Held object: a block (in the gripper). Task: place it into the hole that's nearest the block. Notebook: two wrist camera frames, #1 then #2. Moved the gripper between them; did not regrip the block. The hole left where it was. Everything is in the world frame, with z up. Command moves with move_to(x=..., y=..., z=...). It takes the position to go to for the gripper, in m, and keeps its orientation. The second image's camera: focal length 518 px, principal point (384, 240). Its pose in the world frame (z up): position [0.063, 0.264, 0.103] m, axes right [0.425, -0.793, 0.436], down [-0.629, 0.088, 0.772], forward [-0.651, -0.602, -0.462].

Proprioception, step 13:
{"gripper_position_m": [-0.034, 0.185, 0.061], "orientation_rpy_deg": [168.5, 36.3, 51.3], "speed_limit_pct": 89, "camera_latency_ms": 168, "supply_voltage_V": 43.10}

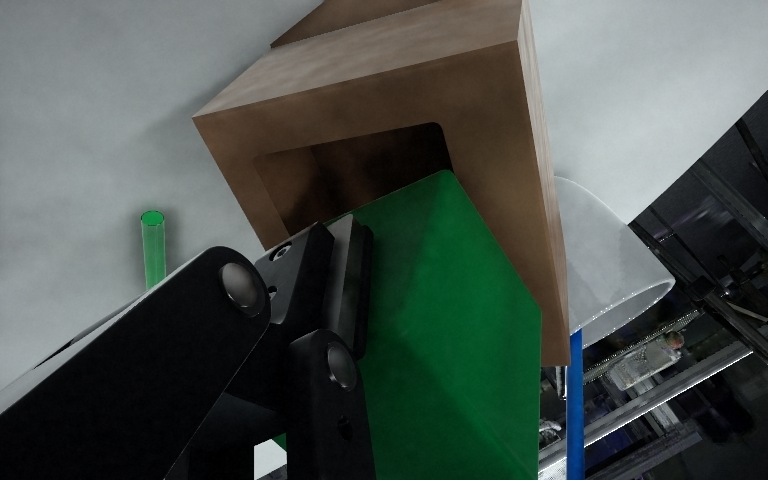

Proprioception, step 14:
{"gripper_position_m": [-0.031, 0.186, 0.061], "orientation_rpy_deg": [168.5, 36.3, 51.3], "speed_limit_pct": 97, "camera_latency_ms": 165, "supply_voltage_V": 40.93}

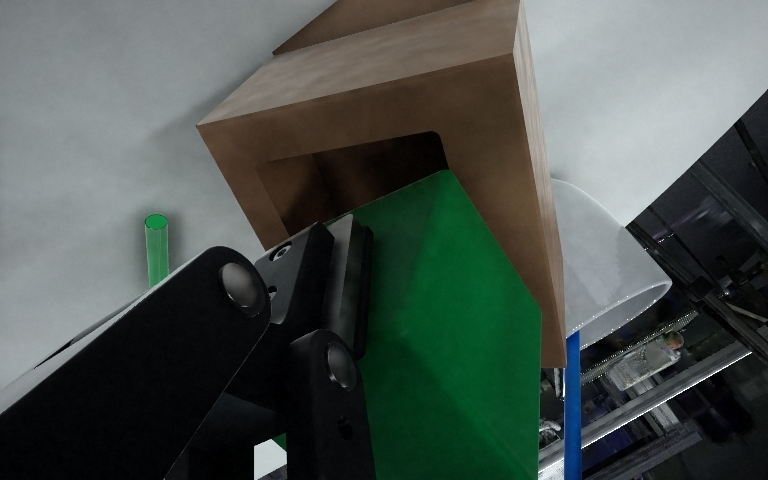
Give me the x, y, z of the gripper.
[-0.031, 0.186, 0.061]

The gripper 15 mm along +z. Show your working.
Now at [-0.031, 0.186, 0.061]
Move by [0.000, 0.000, 0.015]
x: -0.031 + 0.000 = -0.031
y: 0.186 + 0.000 = 0.186
z: 0.061 + 0.015 = 0.076
=> move_to(x=-0.031, y=0.186, z=0.076)
